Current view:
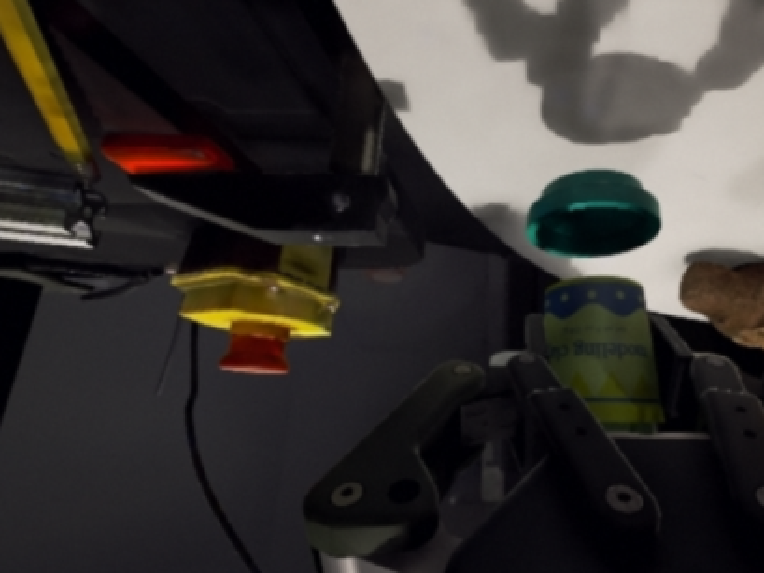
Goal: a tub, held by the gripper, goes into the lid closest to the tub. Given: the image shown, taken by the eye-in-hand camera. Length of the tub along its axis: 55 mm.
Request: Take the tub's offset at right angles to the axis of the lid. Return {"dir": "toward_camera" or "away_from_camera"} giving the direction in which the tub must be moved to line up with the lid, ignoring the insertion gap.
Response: {"dir": "toward_camera"}
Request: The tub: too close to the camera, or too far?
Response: Too far
